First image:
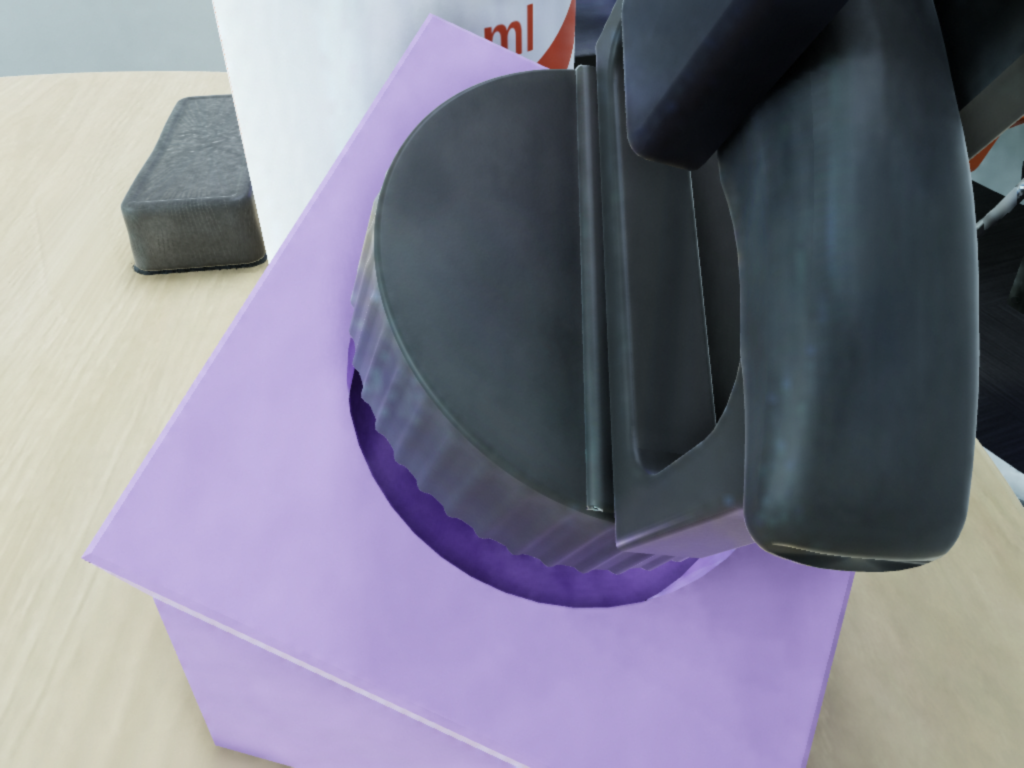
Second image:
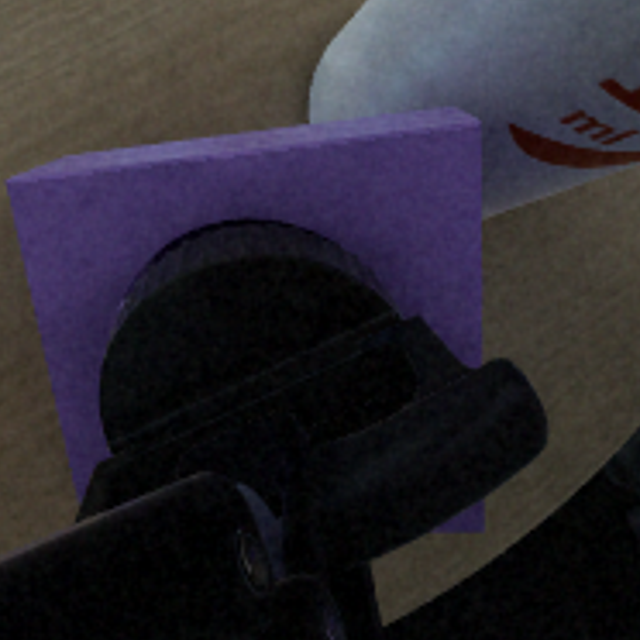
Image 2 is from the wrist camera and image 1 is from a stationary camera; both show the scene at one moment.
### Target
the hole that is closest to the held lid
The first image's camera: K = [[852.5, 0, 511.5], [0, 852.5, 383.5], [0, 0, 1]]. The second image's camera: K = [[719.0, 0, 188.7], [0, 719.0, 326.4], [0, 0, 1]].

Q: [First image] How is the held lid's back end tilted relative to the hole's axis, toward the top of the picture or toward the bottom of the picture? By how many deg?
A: 5 degrees up
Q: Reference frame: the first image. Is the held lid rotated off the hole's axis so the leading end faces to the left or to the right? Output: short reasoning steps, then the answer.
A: Leading end at (580, 345)
50 mm back along its center line: (768, 110)
If it were straight, that would be at (708, 136)
The difference has a component of 68.2 px to the right
At about 9.89 px/mm, that's 68.2 / 9.89 = 6.9 mm
Its back end leans asin(6.9 / 50) = 8° that way, so its leading end points to the left
Answer: Left
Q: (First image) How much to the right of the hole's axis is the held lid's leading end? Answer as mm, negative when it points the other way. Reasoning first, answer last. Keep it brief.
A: Leading end at (580, 345), hole at (577, 374)
Gap along the axis ≈ 5.8 mm
Pushed straight in, it lands at (571, 360)
Its miss has a component of 5.9 px to the left
Scale that way ≈ 6.34 px/mm
Offset = 5.9 / 6.34 = 0.9 mm
Answer: -0.9
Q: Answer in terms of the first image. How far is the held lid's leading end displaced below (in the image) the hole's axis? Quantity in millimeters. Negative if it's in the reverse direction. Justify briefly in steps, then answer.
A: Leading end at (580, 345), hole at (577, 374)
Gap along the axis ≈ 5.8 mm
Pushed straight in, it lands at (571, 360)
Its miss has a component of 14.0 px toward the top of the picture
Scale that way ≈ 6.02 px/mm
Offset = 14.0 / 6.02 = 2.3 mm
Answer: -2.3
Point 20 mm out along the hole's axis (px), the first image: (613, 319)
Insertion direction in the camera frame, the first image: [-0.17, 0.35, 0.92]
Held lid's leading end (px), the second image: (256, 363)
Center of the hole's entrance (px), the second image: (252, 360)
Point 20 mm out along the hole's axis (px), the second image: (241, 397)
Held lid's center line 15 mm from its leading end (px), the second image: (258, 396)
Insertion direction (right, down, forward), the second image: [0.20, -0.36, 0.91]
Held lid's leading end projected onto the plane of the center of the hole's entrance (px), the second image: (258, 353)
